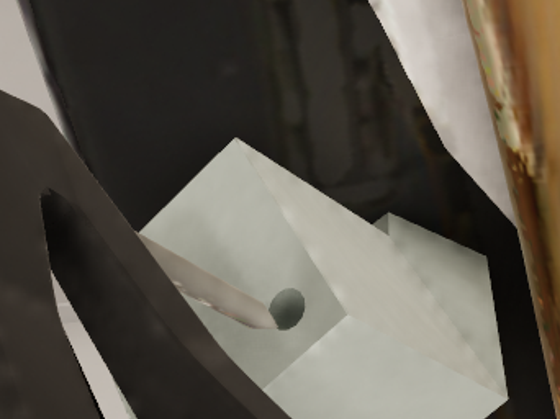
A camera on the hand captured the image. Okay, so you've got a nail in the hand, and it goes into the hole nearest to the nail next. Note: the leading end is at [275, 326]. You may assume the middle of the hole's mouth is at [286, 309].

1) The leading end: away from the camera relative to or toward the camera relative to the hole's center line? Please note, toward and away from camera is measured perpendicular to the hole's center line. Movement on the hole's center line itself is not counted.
Toward

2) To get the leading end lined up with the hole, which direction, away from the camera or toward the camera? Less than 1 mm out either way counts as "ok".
Away
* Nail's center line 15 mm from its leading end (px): [207, 289]
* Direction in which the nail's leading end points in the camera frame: [0.66, 0.39, 0.64]
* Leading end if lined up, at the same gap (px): [270, 301]
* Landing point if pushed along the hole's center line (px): [291, 334]
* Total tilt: 2°
